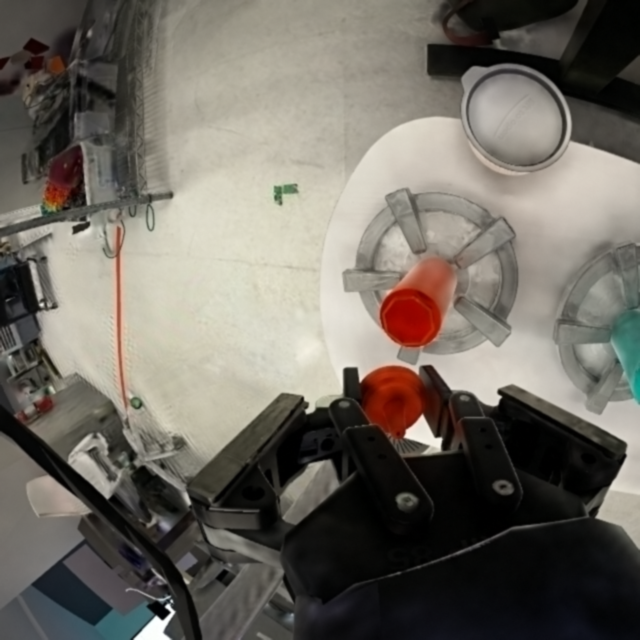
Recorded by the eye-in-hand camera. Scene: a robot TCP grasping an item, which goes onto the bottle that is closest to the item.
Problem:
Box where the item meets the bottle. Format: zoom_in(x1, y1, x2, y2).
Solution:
zoom_in(330, 250, 550, 470)
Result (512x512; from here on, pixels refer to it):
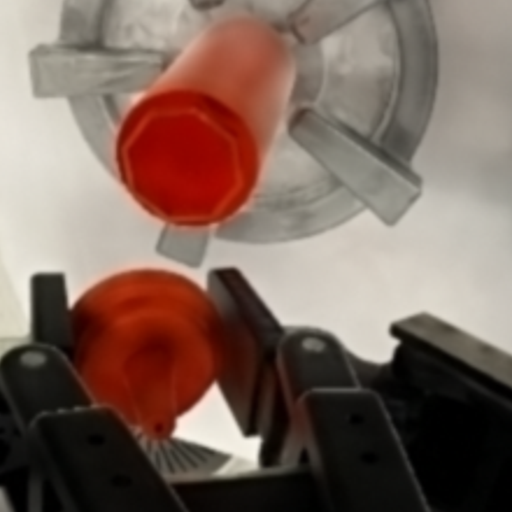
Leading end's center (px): [141, 342]
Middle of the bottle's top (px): [181, 167]
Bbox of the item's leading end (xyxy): [58, 266, 221, 411]
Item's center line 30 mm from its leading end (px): [164, 421]
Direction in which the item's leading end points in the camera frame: [0.05, -0.26, 0.96]
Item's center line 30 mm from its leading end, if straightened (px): [92, 433]

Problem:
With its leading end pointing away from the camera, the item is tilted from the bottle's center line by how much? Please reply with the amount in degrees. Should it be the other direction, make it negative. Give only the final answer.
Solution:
17.5

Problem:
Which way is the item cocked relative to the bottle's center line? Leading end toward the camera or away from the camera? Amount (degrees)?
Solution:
Away, 17.5°

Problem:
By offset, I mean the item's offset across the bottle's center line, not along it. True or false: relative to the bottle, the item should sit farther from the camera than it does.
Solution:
False

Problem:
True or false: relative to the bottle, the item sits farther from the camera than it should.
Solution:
True
